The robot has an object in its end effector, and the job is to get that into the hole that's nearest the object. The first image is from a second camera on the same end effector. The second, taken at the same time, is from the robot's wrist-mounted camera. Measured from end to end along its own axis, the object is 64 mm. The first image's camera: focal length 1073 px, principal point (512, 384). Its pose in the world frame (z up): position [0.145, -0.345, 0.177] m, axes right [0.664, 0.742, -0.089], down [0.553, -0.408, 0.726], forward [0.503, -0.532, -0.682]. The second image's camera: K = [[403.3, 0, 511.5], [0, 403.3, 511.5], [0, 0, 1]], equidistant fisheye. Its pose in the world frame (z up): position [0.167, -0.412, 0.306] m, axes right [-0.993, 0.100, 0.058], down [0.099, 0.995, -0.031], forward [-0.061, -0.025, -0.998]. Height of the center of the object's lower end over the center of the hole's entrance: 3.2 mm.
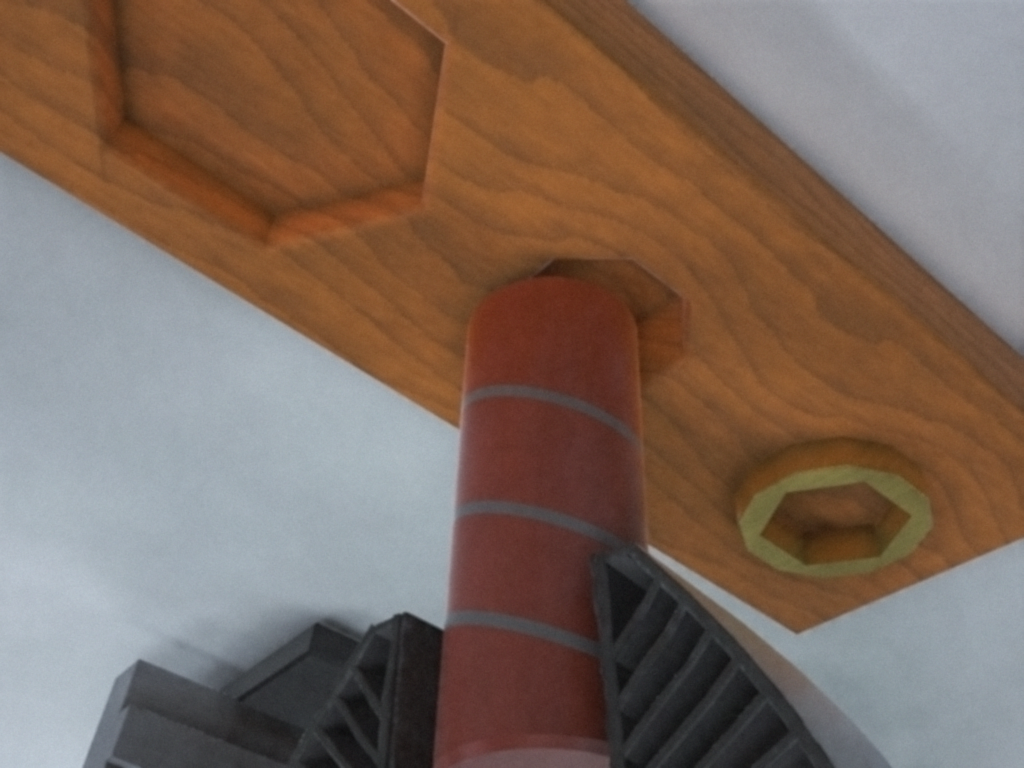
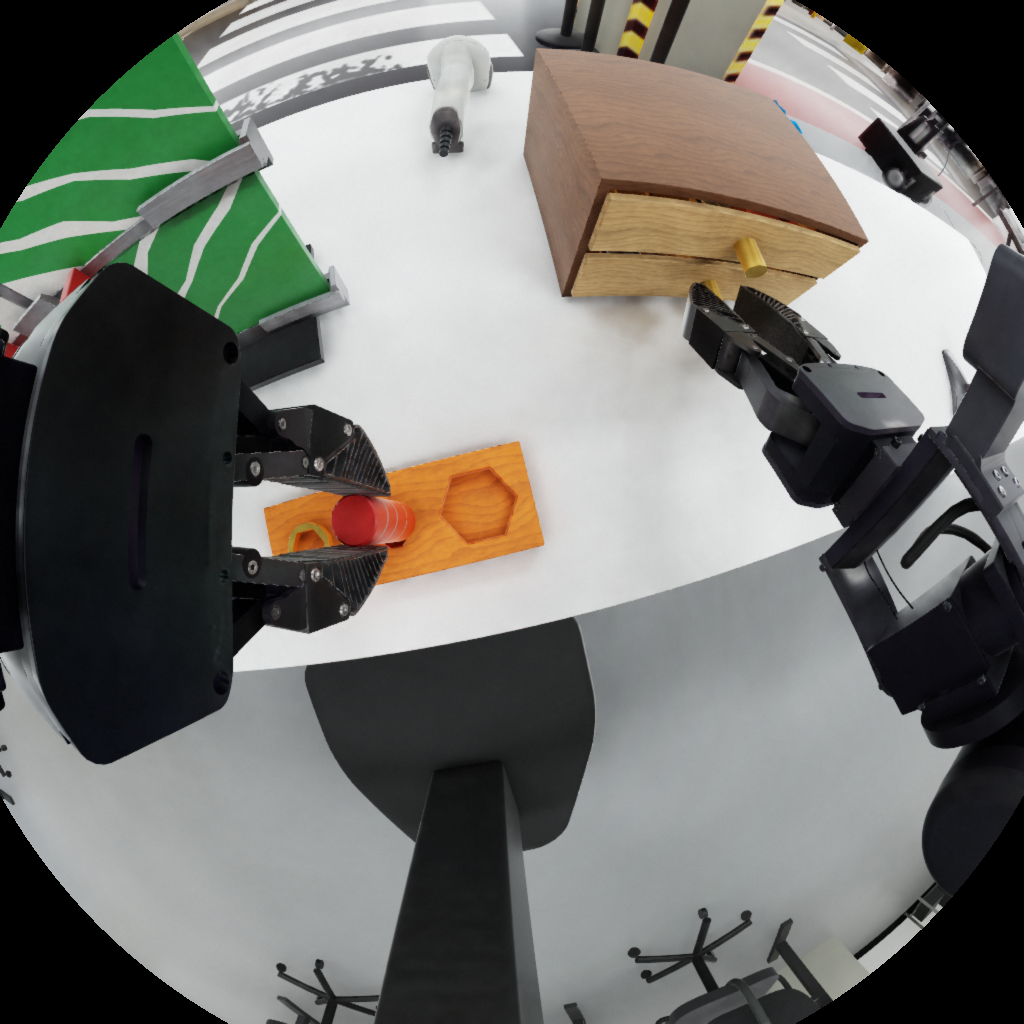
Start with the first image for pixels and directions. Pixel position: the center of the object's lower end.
(552, 331)
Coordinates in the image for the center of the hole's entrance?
(595, 330)
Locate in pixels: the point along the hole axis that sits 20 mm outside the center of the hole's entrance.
(589, 434)
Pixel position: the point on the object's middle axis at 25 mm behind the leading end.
(550, 477)
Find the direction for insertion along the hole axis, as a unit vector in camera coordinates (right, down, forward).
[0.09, -0.73, 0.68]
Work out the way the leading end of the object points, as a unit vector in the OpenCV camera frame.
[0.03, -0.78, 0.63]
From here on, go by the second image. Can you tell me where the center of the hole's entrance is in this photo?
(389, 527)
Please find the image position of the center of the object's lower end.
(397, 521)
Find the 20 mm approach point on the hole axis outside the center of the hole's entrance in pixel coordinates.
(380, 527)
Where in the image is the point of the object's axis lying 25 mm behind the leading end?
(382, 521)
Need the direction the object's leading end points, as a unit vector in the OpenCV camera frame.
[0.04, 0.03, 1.00]
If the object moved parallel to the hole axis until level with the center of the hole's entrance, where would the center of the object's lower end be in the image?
(398, 521)
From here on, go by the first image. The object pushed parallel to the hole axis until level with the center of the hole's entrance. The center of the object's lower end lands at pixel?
(553, 315)
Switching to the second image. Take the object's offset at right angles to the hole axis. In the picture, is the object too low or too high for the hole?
It's too high in the picture.
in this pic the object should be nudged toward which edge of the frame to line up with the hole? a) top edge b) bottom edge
b
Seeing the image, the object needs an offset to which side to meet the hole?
The left
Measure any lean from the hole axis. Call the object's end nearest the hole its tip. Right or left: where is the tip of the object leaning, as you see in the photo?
right
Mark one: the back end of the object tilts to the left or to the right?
left
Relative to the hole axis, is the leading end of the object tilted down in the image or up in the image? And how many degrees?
0°
